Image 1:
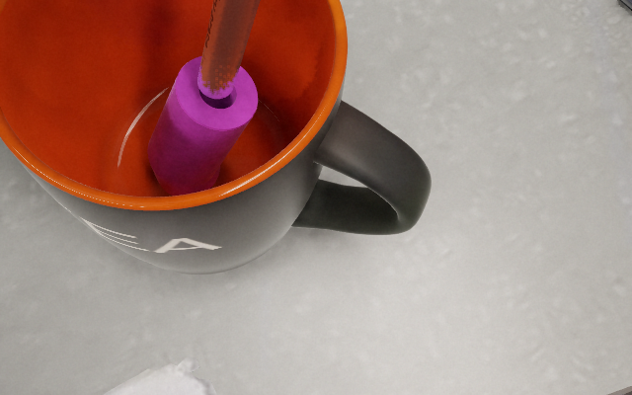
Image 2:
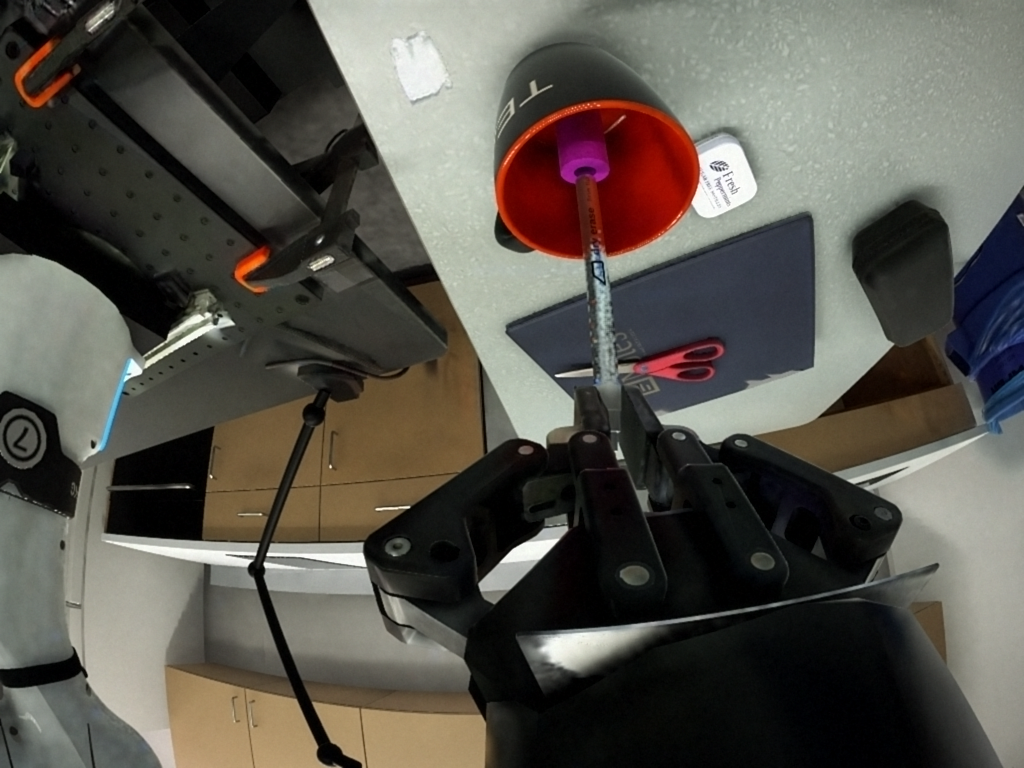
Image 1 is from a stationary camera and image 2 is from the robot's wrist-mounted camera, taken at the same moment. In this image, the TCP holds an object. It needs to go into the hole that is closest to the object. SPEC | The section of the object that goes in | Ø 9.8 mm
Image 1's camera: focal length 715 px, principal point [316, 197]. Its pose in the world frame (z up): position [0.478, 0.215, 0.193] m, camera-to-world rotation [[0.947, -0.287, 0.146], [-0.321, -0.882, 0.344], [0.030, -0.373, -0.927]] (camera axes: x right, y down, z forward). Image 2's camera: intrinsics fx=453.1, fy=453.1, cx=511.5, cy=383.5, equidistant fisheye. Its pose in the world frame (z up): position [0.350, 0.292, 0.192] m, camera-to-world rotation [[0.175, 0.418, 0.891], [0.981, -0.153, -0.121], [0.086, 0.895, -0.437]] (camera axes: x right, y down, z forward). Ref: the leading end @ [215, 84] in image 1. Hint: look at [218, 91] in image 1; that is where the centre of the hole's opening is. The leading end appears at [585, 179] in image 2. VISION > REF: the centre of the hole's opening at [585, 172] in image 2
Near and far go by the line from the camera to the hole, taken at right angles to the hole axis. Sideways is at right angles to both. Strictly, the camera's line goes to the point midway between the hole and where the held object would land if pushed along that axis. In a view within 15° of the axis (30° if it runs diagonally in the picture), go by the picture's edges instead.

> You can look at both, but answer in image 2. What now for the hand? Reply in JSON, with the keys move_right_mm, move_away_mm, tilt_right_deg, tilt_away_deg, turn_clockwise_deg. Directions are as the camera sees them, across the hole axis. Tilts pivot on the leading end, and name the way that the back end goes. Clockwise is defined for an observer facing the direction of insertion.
{"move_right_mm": 0.3, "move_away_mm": 2.5, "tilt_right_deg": 0, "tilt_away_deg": 8, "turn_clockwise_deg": 0}
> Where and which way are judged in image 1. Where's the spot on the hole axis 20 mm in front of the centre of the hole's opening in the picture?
[239, 53]
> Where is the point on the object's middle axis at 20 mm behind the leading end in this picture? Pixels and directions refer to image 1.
[225, 44]
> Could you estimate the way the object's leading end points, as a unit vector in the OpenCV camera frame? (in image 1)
[-0.25, 0.33, 0.91]
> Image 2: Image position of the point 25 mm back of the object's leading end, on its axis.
[591, 223]
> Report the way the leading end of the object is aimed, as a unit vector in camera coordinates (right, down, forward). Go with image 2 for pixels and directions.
[-0.02, -0.97, 0.24]
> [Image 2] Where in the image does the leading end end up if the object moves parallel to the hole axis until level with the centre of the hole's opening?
[584, 169]
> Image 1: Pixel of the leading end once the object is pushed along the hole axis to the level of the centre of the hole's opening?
[210, 94]
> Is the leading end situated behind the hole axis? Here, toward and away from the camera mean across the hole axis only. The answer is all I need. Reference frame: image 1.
No
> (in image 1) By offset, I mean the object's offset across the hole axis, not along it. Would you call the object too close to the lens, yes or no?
Yes
